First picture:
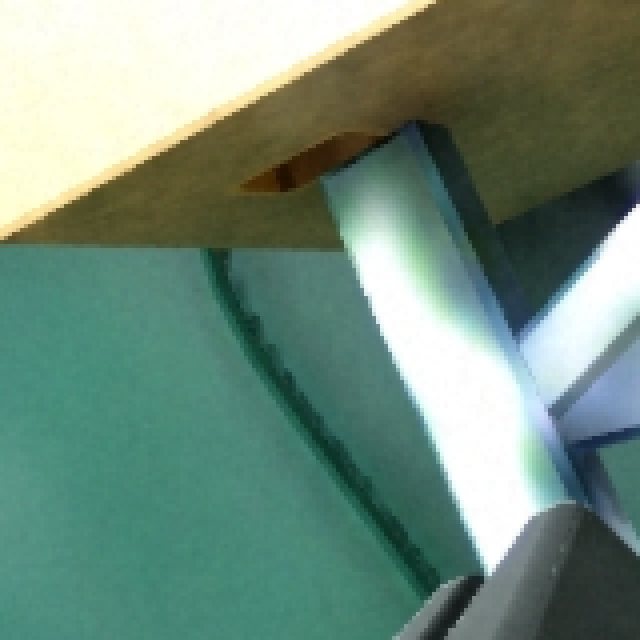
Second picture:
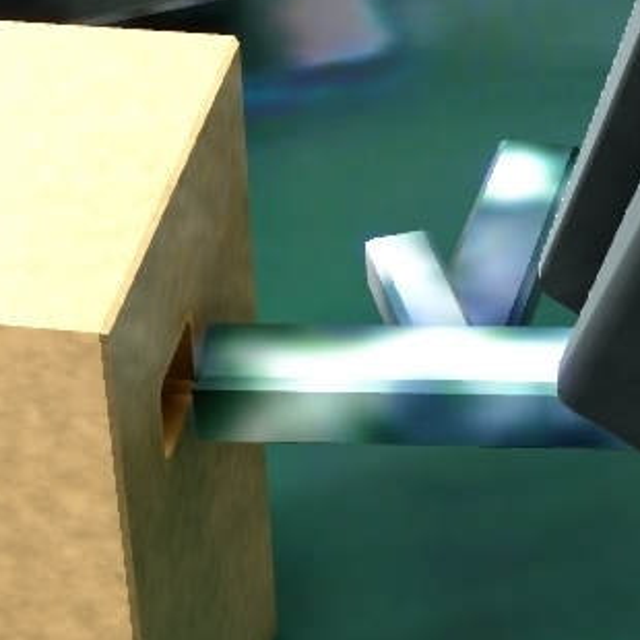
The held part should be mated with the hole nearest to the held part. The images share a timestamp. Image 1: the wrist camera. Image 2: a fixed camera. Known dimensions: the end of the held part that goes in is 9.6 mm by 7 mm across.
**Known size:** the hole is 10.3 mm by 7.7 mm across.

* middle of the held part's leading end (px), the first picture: [381, 149]
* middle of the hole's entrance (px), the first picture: [314, 163]
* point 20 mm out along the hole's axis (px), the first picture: [405, 420]
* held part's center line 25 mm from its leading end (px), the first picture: [505, 471]
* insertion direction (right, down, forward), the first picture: [-0.33, -0.92, 0.21]
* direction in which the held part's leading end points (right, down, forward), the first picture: [-0.34, -0.91, 0.25]
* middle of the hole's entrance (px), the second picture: [178, 389]
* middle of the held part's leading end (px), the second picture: [200, 381]
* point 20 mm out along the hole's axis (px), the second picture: [416, 411]
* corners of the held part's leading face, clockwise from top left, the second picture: [206, 316], [214, 381], [192, 447], [184, 381]
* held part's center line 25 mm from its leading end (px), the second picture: [493, 396]
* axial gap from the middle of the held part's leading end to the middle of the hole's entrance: 0.1 cm
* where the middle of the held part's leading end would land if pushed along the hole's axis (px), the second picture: [192, 380]
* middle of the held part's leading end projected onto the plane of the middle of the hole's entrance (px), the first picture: [378, 141]

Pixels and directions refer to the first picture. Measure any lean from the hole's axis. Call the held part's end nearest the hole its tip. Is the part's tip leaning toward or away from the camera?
It's leaning away from the camera.

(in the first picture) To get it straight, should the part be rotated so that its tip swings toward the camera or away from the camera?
Toward the camera

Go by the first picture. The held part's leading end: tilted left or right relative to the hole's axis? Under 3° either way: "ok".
ok

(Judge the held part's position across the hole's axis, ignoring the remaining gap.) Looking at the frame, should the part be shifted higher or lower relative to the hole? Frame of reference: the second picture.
Lower

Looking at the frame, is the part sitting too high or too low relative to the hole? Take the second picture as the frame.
Too high

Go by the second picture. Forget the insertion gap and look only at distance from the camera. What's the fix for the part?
Move it toward the camera.

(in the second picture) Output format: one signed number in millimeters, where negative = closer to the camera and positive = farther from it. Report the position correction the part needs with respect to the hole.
-5
